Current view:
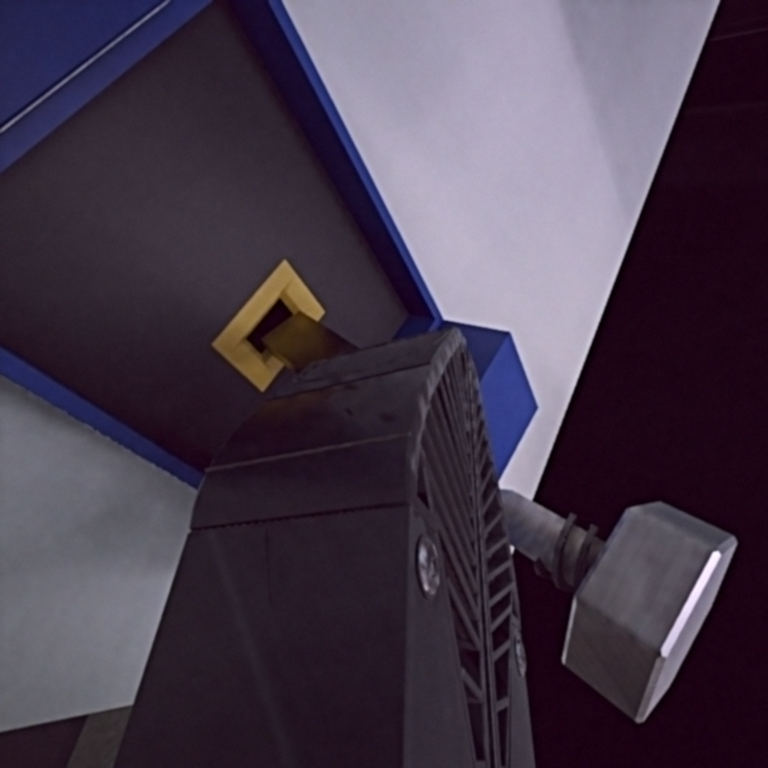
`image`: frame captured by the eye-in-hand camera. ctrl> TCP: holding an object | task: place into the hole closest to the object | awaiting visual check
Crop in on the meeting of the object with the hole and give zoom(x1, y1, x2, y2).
zoom(200, 250, 360, 410)
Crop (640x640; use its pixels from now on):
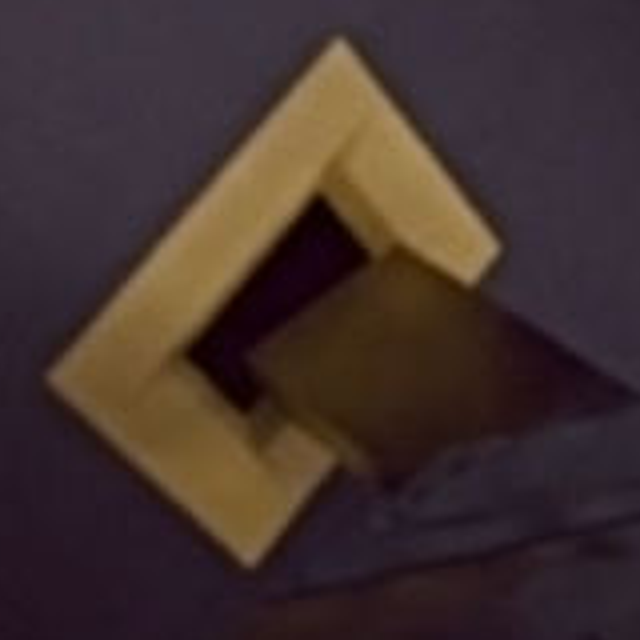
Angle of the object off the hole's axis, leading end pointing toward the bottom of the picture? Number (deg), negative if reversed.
-10.8
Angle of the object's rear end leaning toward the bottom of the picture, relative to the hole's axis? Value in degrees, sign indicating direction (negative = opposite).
10.8
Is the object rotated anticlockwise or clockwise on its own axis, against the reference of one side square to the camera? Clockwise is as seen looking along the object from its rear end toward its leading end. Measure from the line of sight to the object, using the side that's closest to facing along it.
Clockwise
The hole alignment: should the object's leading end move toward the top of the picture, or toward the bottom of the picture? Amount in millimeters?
0 mm
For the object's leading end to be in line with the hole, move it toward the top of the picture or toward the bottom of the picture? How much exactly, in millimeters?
0 mm
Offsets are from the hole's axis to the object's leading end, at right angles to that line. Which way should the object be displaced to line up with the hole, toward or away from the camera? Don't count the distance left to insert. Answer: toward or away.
toward
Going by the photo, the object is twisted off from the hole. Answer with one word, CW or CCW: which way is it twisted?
CW
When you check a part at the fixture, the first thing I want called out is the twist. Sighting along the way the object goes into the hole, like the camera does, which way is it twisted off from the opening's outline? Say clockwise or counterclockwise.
clockwise
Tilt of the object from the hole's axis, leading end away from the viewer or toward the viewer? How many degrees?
4.5° away
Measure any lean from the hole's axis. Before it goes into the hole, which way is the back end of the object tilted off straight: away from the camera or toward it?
The back end is tilted 4.5° toward the camera.
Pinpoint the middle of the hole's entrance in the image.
(296, 307)
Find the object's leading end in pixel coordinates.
(338, 326)
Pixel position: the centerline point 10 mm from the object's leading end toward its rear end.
(425, 386)
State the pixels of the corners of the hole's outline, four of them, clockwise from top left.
(334, 169), (407, 259), (258, 445), (173, 360)
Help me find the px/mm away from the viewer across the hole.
14.5
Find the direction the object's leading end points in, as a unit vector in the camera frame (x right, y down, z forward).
[-0.62, -0.40, 0.68]
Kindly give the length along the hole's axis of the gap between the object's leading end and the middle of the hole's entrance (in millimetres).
1
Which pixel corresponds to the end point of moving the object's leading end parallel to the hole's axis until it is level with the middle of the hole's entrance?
(323, 322)
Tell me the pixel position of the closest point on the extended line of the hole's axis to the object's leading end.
(310, 311)
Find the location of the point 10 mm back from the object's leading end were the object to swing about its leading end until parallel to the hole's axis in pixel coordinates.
(446, 356)
